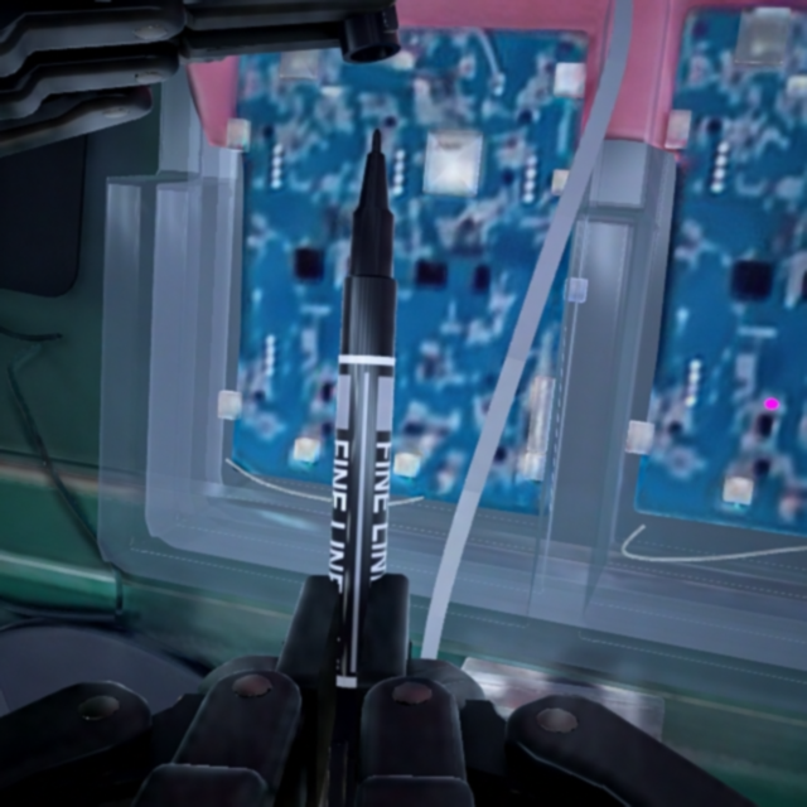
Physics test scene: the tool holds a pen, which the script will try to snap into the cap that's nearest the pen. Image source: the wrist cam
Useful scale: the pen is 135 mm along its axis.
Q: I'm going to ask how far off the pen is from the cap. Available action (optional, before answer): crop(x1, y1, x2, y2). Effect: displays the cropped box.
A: crop(250, 0, 680, 430)
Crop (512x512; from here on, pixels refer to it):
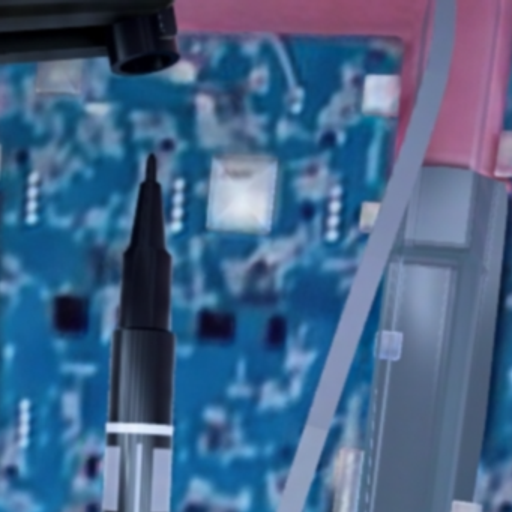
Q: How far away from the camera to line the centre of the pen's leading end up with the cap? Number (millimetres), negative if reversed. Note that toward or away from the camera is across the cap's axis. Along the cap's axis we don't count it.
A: 9
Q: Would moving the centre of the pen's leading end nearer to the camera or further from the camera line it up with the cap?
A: Further
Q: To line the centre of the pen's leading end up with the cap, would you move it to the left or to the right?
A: Right
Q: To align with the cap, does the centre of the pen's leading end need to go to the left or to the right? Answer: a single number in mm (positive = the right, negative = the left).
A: 1
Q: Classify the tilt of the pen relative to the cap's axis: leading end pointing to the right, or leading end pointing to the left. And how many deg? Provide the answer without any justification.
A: Right, 12°
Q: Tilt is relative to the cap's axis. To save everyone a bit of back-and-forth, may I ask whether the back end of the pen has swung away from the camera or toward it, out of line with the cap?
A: Toward
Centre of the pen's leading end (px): (152, 153)
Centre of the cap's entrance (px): (145, 63)
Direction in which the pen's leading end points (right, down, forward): [0.05, -1.00, -0.02]
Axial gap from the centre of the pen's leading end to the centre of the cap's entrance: 16 mm
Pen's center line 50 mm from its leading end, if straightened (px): (206, 487)
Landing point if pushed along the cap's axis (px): (134, 45)
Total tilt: 13°
